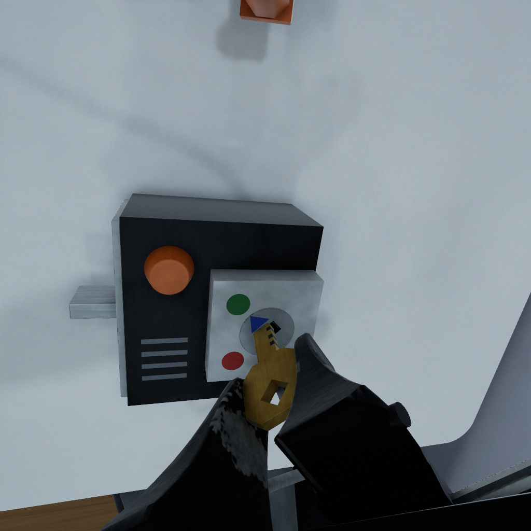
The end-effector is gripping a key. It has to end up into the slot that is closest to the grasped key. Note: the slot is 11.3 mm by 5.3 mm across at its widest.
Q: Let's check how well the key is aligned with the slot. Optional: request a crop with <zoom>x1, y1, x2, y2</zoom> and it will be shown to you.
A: <zoom>200, 270, 310, 380</zoom>
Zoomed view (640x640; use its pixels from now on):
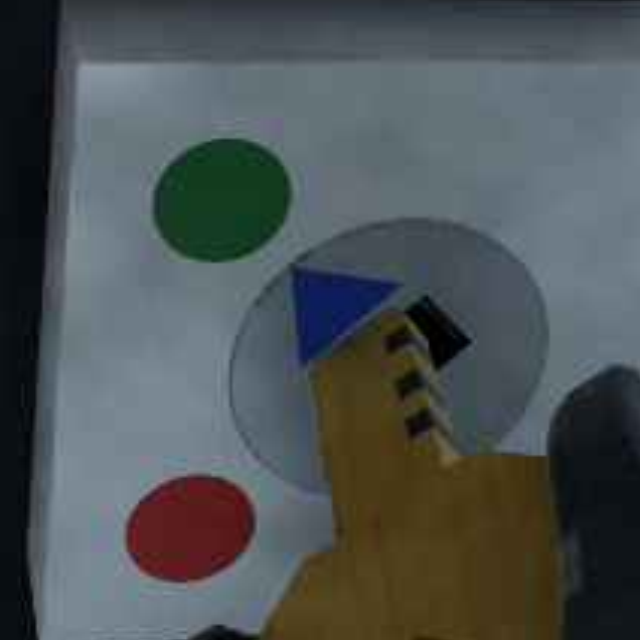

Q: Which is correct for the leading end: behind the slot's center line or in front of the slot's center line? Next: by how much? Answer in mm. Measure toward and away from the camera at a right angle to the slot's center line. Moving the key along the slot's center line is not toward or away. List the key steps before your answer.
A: Leading end at x=361, y=336, slot at x=392, y=365
Gap along the axis ≈ 6.2 mm
Pushed straight in, it lands at x=344, y=298
Its miss has a component of 80.5 px toward the viewer
Scale that way ≈ 9.18 px/mm
Offset = 80.5 / 9.18 = 8.8 mm
Answer: 8.8 mm in front

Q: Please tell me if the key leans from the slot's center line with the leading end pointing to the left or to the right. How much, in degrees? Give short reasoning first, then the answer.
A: Leading end at x=361, y=336
30 mm back along its center line: x=418, y=580
If it were straight, that would be at x=459, y=565
The difference has a component of 43.2 px to the left
At about 13.98 px/mm, that's 43.2 / 13.98 = 3.1 mm
Its rear end leans asin(3.1 / 30) = 6° that way, so its leading end points to the right
Answer: 6° right

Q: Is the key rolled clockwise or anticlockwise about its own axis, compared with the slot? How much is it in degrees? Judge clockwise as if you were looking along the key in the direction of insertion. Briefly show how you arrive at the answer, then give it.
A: Across its leading end, its midline runs from x=318, y=365 to x=404, y=308
Matched to the slot, that would run from x=320, y=367 to x=402, y=306
So it's rolled about 3° clockwise
Answer: 3° clockwise

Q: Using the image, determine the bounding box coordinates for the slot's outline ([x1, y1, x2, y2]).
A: [321, 303, 462, 425]

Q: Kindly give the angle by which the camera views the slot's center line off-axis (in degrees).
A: 37

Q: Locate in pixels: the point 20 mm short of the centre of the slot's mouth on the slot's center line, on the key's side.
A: x=453, y=502

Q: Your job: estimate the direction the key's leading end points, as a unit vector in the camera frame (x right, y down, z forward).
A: [-0.15, -0.42, 0.90]

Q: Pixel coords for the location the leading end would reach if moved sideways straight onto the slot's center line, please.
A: x=409, y=405
